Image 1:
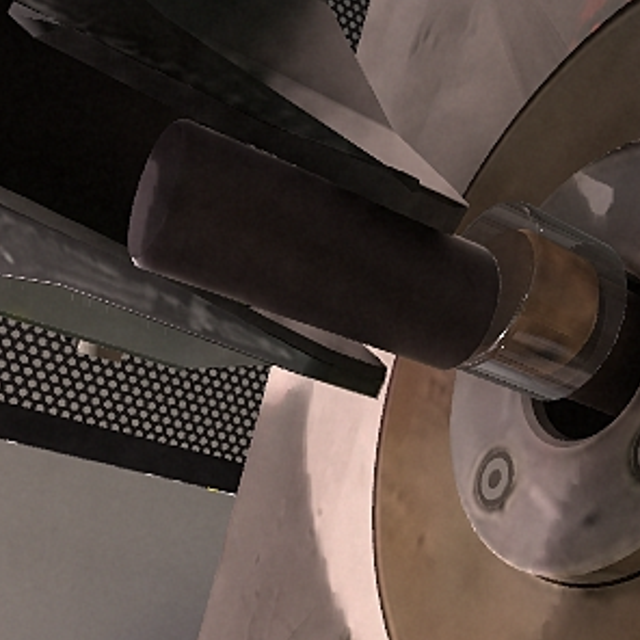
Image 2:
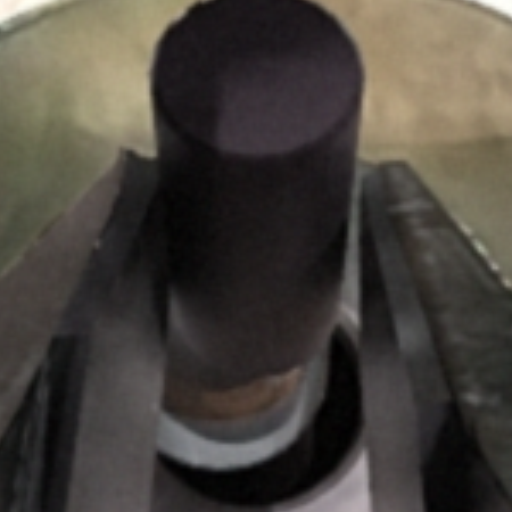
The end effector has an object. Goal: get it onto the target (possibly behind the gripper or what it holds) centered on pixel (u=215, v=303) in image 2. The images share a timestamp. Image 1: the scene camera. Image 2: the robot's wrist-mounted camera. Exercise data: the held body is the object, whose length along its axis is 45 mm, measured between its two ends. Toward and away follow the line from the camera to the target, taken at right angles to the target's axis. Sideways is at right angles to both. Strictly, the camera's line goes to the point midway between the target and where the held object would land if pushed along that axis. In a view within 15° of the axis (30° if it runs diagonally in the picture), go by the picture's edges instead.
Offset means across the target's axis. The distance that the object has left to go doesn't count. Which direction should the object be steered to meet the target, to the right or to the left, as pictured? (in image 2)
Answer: It should be steered to the left.
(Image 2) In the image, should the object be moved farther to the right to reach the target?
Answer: No
